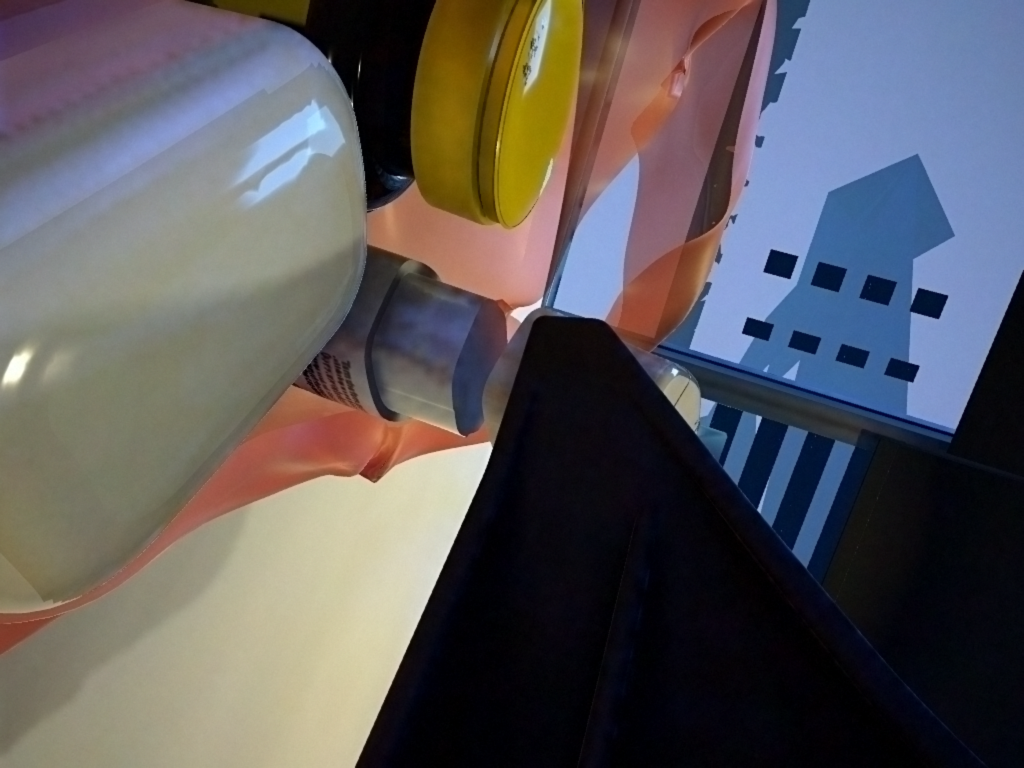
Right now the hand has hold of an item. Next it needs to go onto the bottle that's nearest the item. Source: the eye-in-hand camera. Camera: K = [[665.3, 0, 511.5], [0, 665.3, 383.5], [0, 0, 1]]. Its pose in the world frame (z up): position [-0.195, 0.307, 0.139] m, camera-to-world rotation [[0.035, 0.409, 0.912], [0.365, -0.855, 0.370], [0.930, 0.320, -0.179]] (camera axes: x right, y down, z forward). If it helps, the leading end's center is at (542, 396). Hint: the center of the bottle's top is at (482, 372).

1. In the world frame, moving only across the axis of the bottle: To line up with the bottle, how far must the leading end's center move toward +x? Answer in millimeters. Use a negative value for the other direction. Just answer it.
-2
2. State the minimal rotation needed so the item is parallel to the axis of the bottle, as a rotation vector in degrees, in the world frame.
[-12, 13, 0]
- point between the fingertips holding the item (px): (597, 373)
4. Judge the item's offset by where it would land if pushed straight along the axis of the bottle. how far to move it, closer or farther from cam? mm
closer, 2 mm
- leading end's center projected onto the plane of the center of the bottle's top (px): (483, 376)
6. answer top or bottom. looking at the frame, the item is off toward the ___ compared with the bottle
bottom
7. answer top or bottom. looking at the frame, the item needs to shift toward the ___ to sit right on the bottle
top
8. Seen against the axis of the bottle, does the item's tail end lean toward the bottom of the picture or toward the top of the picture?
down
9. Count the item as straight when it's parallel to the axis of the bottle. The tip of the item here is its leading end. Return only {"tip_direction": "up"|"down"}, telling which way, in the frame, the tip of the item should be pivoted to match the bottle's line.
{"tip_direction": "down"}
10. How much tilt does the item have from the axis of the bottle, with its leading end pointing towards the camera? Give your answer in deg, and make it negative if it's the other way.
-17
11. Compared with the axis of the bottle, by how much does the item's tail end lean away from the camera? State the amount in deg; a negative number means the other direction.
-17
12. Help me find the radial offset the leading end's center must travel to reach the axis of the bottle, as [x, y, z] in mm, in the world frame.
[-2.1, -0.2, 0.0]
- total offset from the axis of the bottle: 2 mm
